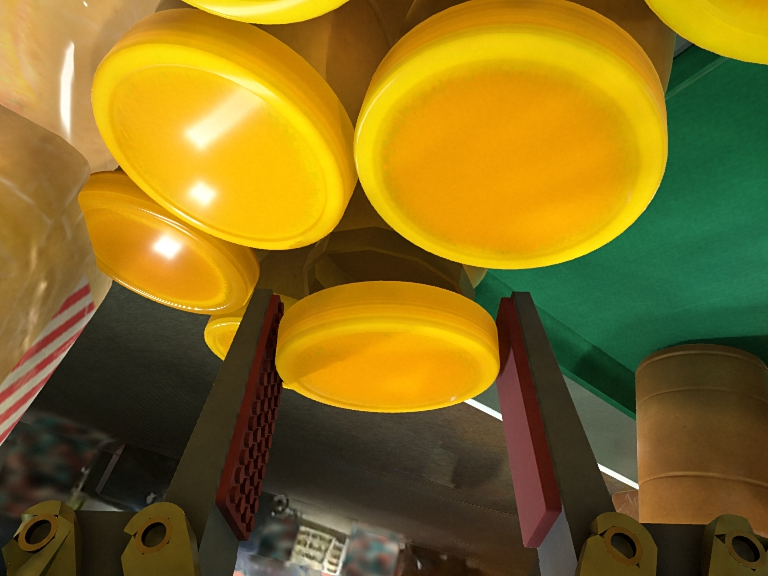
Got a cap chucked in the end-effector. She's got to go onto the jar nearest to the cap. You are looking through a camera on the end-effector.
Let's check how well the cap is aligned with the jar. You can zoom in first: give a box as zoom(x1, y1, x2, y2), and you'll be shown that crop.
zoom(190, 130, 580, 520)
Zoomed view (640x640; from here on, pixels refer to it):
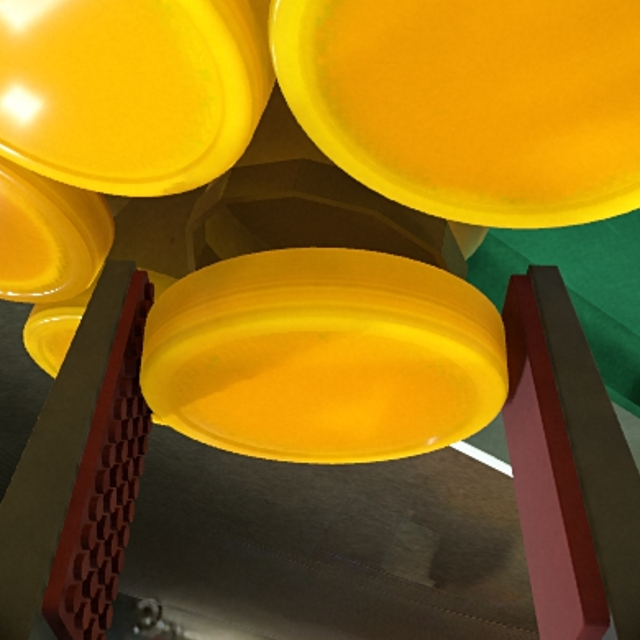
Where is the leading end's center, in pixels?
[324, 347]
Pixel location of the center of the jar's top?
[318, 283]
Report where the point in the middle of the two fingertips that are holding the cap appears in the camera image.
[330, 300]
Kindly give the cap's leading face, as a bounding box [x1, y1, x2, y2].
[146, 247, 504, 415]
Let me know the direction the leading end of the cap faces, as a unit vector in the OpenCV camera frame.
[0.02, -0.83, 0.55]
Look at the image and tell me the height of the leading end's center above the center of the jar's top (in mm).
15.6
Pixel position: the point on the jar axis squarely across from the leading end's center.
[298, 357]
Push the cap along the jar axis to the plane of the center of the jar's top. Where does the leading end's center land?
[344, 270]
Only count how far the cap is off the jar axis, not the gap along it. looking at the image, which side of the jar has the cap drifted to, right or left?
right
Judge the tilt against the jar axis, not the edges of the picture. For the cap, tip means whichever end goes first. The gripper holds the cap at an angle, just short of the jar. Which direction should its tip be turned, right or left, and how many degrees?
Right, 12 degrees
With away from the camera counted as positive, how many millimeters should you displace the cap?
6.7 mm
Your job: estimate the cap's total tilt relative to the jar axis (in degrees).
12
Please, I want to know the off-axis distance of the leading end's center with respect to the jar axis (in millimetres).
7.7
